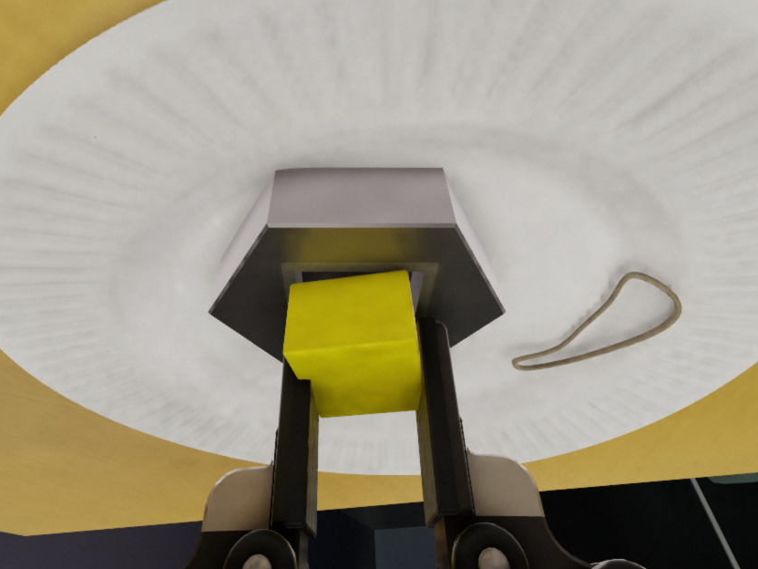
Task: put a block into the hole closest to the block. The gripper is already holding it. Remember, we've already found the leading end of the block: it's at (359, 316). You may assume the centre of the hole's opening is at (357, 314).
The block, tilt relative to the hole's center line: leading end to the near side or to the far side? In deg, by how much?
far side, 2.0°

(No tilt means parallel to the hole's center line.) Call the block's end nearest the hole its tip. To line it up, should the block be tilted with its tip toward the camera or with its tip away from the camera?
Tilt it 2.0° with its tip toward the camera.

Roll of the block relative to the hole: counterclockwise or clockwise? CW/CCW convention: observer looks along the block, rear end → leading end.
counterclockwise

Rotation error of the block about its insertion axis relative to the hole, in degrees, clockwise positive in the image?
-11.4

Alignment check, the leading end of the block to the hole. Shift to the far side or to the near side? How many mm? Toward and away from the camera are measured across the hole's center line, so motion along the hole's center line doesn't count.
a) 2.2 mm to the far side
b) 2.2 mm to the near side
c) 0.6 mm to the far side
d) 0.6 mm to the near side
a

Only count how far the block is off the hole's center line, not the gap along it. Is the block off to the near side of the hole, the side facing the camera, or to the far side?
near

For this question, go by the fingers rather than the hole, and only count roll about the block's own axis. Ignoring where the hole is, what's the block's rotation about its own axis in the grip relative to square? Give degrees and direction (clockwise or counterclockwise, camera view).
9.0° counterclockwise

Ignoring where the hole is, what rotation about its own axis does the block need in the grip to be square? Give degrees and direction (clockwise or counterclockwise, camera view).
9.0° clockwise

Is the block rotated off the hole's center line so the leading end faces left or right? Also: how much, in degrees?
right, 0.2°
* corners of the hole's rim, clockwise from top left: (294, 271), (424, 271), (407, 347), (304, 348)
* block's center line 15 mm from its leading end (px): (361, 374)
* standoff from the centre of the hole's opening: 1.9 mm
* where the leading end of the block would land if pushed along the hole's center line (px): (359, 309)
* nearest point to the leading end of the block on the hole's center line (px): (357, 321)
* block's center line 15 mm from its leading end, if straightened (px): (361, 376)
